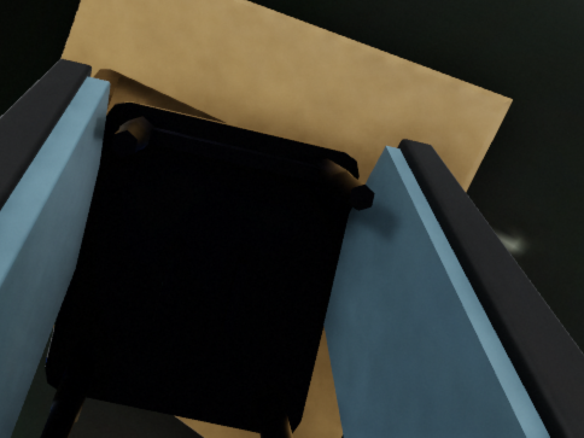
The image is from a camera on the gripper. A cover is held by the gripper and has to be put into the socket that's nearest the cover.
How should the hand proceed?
Tilt the cover's rear end 22° left, pivoting on its leading end. Roll it 9° clockwise, as seen from its rear end. Shift the cover 19.6 mm left and 2.5 mm up in the image. Then slide it straight in.
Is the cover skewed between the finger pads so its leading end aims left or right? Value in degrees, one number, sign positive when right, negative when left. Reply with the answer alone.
+1
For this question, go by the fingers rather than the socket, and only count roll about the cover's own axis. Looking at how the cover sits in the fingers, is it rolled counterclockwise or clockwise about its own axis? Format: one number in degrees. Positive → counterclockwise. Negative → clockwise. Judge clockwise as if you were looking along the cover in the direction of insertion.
-1
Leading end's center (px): x=203, y=263
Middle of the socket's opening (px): x=142, y=206
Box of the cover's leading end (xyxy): [42, 95, 359, 428]
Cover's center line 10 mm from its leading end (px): x=205, y=293
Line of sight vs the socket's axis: 32°
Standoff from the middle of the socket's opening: 17.0 mm
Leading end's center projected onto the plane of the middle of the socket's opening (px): x=234, y=229
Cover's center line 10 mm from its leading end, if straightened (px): x=177, y=292
